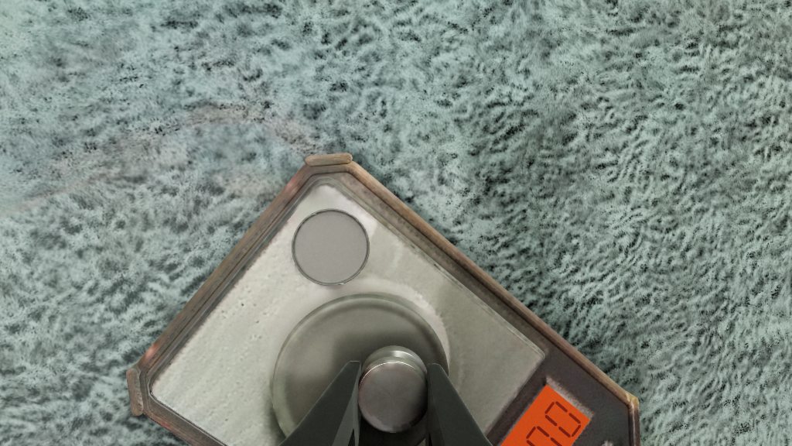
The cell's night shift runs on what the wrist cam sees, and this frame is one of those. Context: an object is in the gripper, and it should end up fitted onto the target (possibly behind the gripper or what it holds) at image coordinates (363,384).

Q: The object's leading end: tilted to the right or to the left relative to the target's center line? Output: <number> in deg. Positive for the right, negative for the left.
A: 11
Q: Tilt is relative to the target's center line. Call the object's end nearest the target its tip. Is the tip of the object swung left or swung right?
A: It's swung right.
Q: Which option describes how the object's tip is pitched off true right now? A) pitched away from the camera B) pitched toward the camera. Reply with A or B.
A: A
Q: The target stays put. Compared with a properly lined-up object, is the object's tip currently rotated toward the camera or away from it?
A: The tip is rotated 5° away from the camera.
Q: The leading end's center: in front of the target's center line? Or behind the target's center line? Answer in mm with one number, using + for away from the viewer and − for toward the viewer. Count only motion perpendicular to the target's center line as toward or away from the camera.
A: -0.2
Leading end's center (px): (394, 378)
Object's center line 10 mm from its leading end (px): (392, 395)
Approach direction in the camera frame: [-0.18, -0.06, 0.98]
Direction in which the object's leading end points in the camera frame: [0.02, -0.05, 1.00]
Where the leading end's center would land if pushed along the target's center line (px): (391, 372)
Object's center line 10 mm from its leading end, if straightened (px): (401, 396)
